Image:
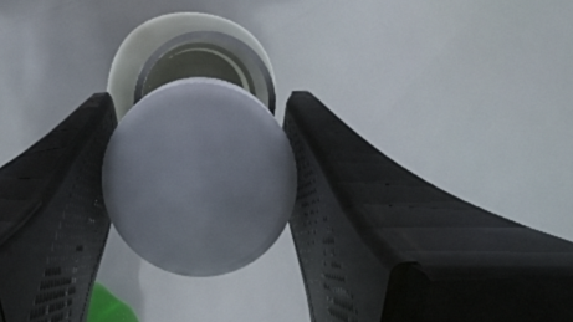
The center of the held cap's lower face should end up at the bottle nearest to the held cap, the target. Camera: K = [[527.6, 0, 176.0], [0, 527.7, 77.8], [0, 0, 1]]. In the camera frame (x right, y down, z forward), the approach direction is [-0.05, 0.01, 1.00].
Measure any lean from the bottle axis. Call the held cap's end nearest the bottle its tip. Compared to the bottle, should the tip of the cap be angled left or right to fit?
Left.
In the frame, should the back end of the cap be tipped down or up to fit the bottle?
up
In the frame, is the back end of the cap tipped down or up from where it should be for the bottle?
down
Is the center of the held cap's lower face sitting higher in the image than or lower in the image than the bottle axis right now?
lower
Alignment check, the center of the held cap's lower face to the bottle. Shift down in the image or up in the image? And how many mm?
up, 13.8 mm
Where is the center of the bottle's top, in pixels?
(205, 101)
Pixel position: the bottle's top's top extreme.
(205, 29)
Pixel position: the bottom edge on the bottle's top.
(205, 173)
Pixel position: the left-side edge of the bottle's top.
(132, 101)
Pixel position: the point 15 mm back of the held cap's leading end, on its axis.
(198, 179)
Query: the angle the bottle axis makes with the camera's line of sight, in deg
6.3 degrees
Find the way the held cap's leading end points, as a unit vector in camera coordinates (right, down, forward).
[0.06, -0.04, 1.00]
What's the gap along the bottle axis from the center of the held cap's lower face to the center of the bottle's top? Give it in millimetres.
Hard to tell from nearly end-on: about 2 to 15 mm. A side view would settle it.
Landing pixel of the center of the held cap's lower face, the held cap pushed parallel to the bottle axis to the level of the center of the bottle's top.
(198, 160)
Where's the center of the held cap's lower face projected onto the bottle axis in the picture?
(207, 102)
